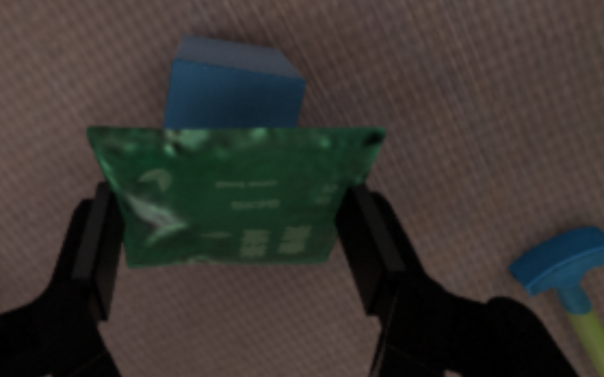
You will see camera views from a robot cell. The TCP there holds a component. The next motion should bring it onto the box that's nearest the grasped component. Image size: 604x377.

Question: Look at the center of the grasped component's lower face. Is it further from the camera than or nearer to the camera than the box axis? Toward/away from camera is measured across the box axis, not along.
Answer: nearer
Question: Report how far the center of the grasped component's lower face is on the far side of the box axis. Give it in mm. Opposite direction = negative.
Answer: -4.0
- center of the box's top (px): [226, 143]
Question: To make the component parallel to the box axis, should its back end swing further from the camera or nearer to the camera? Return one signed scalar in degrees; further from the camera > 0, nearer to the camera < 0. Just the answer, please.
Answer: -28
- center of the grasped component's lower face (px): [232, 204]
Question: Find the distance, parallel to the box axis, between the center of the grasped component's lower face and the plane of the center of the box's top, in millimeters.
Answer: Can't tell exactly from this far: probably 50 to 72 mm. A closer look would settle it.
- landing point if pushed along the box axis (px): [225, 136]
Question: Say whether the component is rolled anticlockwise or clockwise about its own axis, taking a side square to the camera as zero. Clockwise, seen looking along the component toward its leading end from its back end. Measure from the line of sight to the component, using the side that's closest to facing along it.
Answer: clockwise
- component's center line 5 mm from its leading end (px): [233, 217]
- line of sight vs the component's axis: 61 degrees
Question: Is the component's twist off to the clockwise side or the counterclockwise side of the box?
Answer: counterclockwise
